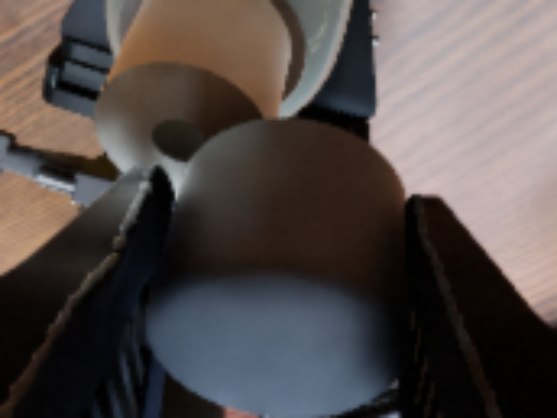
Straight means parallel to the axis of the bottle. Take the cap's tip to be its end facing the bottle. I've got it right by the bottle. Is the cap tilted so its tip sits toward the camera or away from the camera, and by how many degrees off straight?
Tip away from the camera, 4°
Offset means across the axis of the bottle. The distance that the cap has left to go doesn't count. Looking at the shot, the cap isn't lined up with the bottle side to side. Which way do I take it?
Left
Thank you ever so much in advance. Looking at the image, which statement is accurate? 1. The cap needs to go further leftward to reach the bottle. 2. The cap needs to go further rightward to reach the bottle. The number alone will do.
1
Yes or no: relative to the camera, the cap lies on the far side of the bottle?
Yes
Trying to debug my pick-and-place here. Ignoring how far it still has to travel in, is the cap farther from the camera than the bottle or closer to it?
Farther
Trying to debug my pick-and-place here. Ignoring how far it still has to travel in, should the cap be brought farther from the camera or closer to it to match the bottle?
Closer
